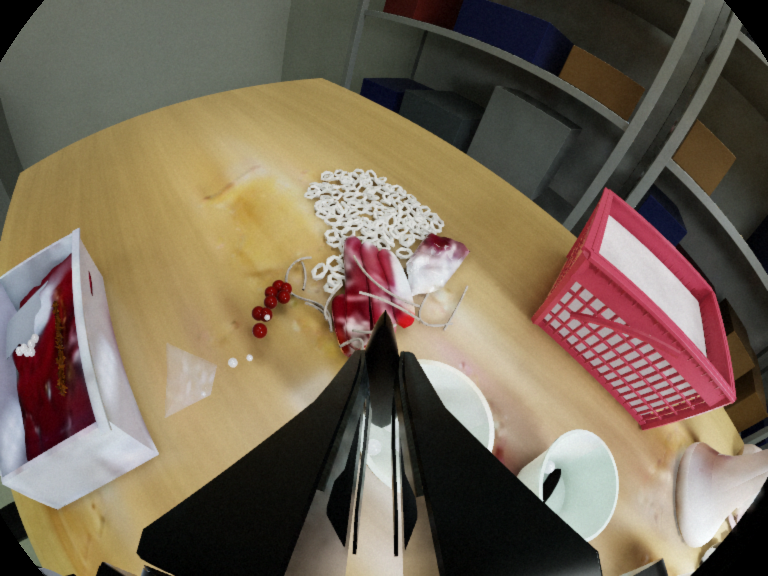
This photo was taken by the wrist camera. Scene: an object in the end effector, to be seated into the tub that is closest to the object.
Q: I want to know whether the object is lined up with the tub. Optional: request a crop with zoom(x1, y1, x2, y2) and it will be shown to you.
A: zoom(150, 116, 610, 576)
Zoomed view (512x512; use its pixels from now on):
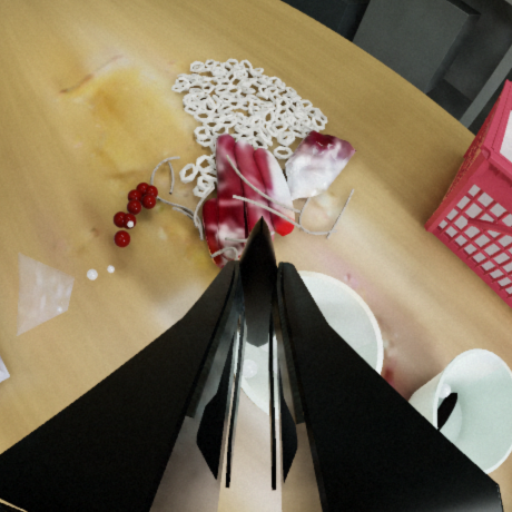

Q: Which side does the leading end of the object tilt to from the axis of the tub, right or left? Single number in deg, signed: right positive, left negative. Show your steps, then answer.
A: Leading end at x=257, y=341
50 mm back along its center line: x=257, y=279
If it were straight, that would be at x=295, y=302
The difference has a component of 36.6 px left
At about 3.3 px/mm, that's 36.6 / 3.3 = 11.1 mm
Its rear end leans asin(11.1 / 50) = 13° that way, so its leading end points right
So: +13

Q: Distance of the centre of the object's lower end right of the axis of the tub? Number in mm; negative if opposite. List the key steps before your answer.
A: Leading end at x=257, y=341, tub at x=312, y=344
Gap along the axis ≈ 2.8 mm
Pushed straight in, it lands at x=256, y=342
Its miss has a component of 56.0 px left
Scale that way ≈ 2.21 px/mm
Offset = 56.0 / 2.21 = 25.3 mm
So: -25.3

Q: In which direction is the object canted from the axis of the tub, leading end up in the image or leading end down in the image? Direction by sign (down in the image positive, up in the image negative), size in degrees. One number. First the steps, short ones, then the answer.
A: Leading end at x=257, y=341
50 mm back along its center line: x=257, y=279
If it were straight, that would be at x=295, y=302
The difference has a component of 22.5 px up in the image
At about 3.13 px/mm, that's 22.5 / 3.13 = 7.2 mm
Its rear end leans asin(7.2 / 50) = 8° that way, so its leading end points down in the image
So: +8

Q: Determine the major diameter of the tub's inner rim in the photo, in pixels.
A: 146 px

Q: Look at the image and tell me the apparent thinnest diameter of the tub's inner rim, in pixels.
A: 137 px

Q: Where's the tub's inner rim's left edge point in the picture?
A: x=235, y=341

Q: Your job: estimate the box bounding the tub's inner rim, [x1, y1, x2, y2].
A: [236, 276, 377, 418]

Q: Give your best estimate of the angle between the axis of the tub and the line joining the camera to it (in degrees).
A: 25°

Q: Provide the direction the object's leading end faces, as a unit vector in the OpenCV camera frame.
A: [-0.01, 0.73, 0.69]
